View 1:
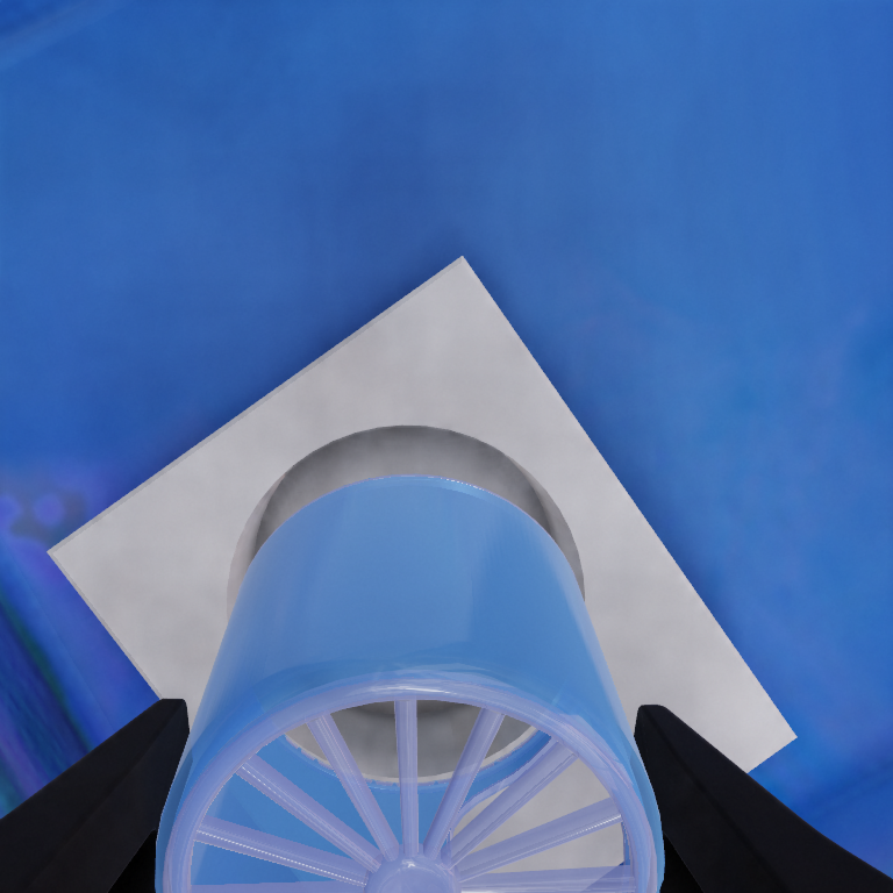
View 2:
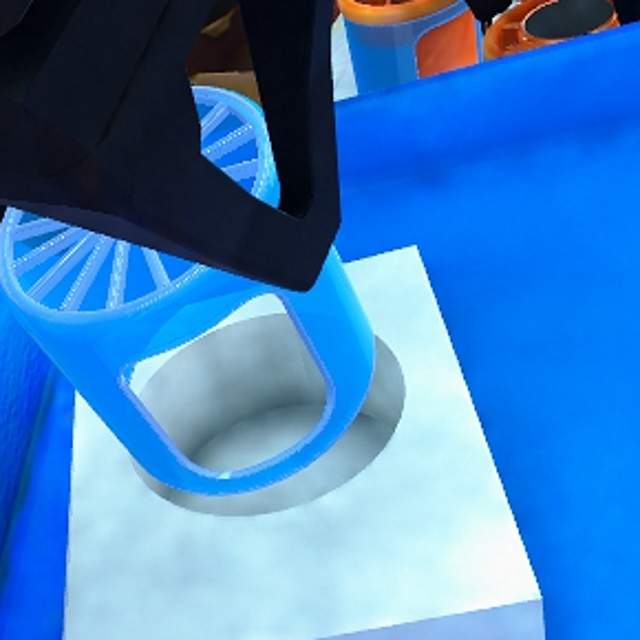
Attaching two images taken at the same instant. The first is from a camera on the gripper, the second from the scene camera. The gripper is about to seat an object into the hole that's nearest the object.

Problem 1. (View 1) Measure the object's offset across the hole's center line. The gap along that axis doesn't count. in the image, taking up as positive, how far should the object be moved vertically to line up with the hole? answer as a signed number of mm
+3 mm

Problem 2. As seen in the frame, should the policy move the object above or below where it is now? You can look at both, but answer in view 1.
Above

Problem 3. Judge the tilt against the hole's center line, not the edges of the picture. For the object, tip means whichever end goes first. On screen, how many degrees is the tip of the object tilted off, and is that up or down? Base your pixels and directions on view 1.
13.0°, up
